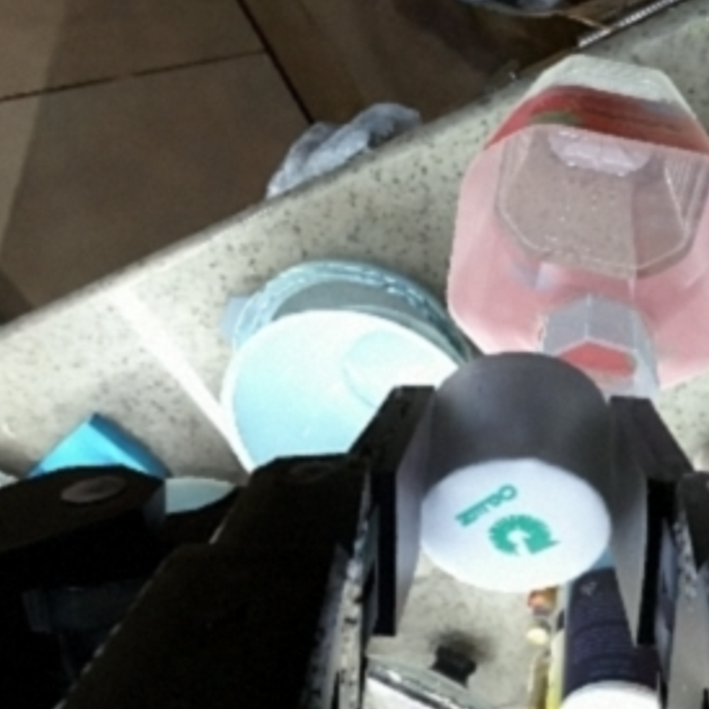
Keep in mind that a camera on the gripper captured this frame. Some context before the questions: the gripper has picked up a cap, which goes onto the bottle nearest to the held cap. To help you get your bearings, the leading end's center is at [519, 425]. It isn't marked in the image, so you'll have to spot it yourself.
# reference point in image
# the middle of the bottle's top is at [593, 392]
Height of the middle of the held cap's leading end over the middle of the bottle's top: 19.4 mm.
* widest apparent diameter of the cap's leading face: 183 px
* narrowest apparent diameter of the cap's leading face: 139 px
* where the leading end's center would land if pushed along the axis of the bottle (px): [530, 367]
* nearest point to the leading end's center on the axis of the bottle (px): [590, 453]
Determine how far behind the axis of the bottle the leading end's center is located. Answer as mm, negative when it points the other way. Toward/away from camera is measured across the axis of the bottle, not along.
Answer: -4.4
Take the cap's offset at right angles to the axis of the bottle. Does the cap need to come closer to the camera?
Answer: No.
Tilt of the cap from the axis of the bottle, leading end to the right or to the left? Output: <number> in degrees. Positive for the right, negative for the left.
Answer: -6
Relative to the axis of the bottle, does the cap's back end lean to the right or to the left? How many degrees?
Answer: 6° right
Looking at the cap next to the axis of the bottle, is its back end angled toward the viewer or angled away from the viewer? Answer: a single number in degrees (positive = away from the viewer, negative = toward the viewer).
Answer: 4
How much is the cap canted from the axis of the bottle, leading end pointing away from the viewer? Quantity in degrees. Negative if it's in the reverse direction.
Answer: -4
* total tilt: 7°
